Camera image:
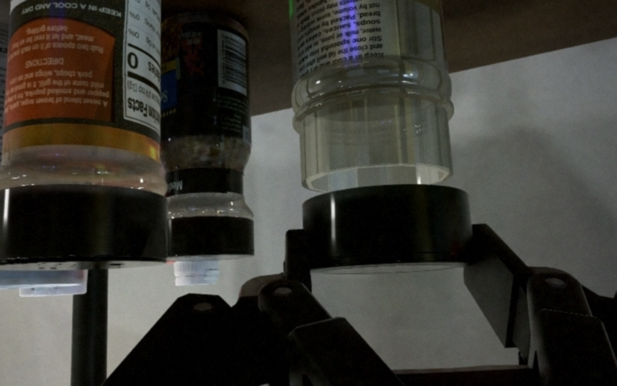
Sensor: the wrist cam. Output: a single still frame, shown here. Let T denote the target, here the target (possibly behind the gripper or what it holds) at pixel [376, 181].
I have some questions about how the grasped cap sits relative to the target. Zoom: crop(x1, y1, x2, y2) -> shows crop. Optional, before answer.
crop(240, 90, 500, 350)
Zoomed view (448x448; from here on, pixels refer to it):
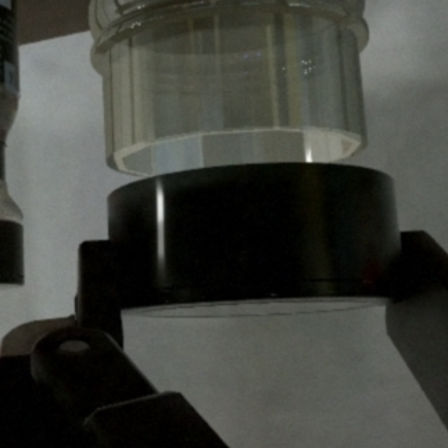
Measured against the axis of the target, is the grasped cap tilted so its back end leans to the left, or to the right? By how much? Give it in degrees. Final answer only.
0°
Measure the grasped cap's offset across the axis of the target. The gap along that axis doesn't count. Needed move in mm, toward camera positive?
-2 mm
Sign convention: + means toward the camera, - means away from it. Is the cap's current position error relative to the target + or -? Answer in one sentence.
The error is +.
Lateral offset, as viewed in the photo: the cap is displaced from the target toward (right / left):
Right
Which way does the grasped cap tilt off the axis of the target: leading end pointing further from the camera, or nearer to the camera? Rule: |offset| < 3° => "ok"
ok
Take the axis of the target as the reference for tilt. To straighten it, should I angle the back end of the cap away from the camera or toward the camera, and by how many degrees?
Away from the camera, 2 degrees
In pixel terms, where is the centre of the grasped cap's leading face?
(247, 193)
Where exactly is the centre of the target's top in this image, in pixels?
(234, 157)
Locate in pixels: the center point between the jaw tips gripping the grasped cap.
(249, 279)
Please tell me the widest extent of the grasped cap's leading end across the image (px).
288
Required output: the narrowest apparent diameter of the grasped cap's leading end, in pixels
52
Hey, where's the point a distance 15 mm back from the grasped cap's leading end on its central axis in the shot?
(252, 271)
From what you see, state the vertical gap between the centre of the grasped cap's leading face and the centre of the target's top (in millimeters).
8
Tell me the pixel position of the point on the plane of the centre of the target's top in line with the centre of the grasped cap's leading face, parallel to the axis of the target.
(244, 154)
